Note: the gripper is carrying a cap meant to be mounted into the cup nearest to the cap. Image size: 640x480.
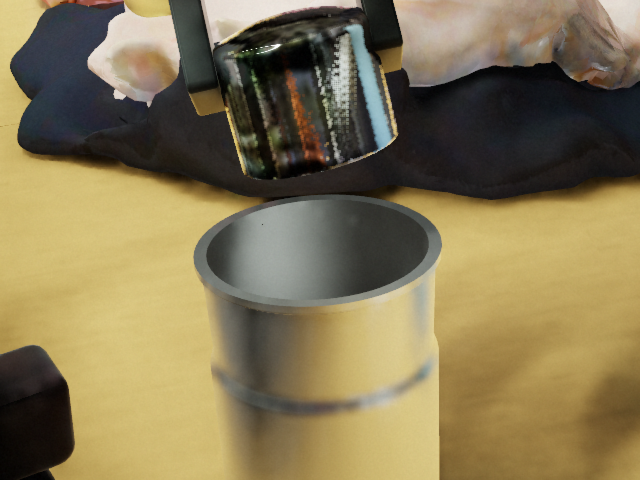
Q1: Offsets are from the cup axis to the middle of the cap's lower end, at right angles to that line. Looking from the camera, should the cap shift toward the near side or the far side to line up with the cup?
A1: Near side
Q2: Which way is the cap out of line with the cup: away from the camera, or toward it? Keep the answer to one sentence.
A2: It is out of line away from the camera.
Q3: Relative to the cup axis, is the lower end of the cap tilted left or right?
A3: right
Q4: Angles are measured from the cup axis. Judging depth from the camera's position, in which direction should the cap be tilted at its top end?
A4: Toward the camera's position
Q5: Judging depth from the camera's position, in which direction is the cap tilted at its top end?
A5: Away from the camera's position
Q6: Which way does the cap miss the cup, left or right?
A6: right
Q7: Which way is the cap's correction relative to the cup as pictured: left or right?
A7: Left
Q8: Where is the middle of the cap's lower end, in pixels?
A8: (321, 153)
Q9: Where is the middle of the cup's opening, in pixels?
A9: (317, 250)
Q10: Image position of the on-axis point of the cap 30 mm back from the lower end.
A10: (287, 29)
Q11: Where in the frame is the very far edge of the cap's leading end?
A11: (322, 135)
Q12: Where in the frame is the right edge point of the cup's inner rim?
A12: (428, 242)
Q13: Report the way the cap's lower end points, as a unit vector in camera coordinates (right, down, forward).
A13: [0.26, 0.93, 0.27]
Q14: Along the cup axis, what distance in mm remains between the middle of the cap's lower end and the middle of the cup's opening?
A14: 19.3 mm
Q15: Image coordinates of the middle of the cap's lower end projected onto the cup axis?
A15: (312, 173)
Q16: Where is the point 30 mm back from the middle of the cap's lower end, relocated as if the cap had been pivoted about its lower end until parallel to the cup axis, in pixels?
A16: (313, 30)
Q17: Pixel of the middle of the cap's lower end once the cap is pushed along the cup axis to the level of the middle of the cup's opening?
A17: (325, 227)
